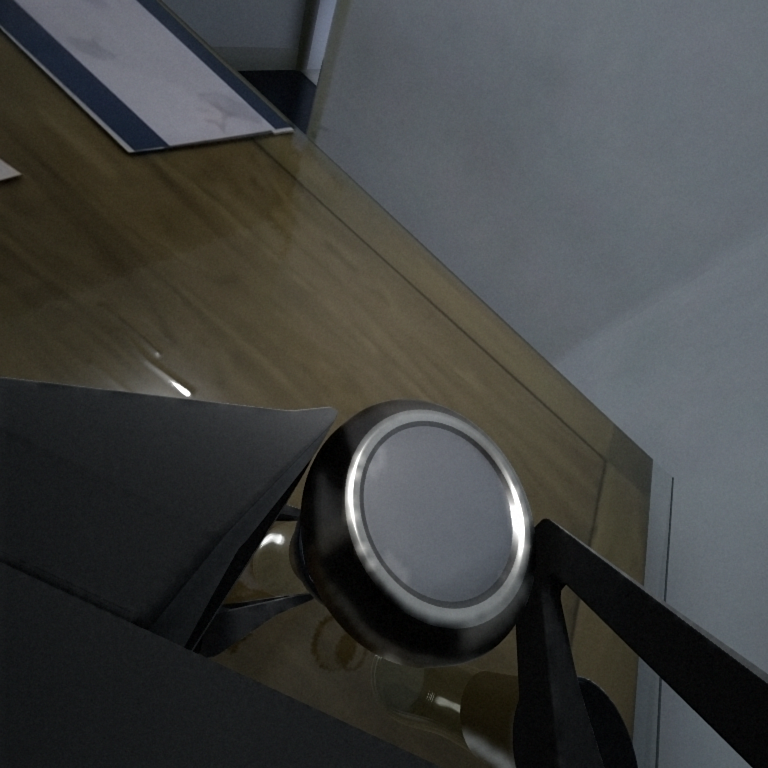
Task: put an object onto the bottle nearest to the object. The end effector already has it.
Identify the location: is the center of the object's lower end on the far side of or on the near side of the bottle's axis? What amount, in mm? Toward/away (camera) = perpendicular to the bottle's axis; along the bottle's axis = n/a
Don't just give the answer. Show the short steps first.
Leading end at (420, 513), bottle at (363, 537)
Gap along the axis ≈ 73.3 mm
Pushed straight on, it lands at (337, 539)
Its miss has a component of 26.2 px to the near side
Scale that way ≈ 2.15 px/mm
Offset = 26.2 / 2.15 = 12.2 mm
So: near side, 12.2 mm
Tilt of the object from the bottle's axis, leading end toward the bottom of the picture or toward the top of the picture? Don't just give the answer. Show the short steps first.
Leading end at (420, 513)
10 mm back along its center line: (438, 504)
If it were straight, that would be at (440, 507)
The difference has a component of 3.0 px toward the top of the picture
At about 4.36 px/mm, that's 3.0 / 4.36 = 0.7 mm
Its rear end leans asin(0.7 / 10) = 4° that way, so its leading end points toward the bottom of the picture
So: down
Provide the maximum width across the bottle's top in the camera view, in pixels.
143 px
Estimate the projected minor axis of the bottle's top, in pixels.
121 px
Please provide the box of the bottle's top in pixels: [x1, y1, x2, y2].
[298, 472, 420, 614]
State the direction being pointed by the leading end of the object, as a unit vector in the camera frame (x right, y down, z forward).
[-0.37, 0.52, 0.77]
